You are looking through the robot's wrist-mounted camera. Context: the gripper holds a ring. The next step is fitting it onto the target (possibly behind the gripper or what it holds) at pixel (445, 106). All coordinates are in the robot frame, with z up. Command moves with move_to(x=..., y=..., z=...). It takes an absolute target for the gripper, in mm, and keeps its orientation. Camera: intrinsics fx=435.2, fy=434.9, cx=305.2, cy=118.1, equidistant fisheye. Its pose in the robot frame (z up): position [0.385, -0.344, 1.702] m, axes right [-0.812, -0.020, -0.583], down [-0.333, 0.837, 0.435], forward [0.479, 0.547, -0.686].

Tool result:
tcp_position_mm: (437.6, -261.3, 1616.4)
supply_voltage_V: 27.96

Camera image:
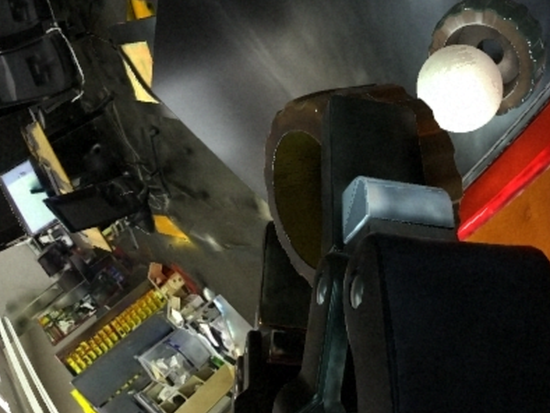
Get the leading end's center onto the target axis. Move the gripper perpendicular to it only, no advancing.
move_to(x=436.8, y=-266.2, z=1616.4)
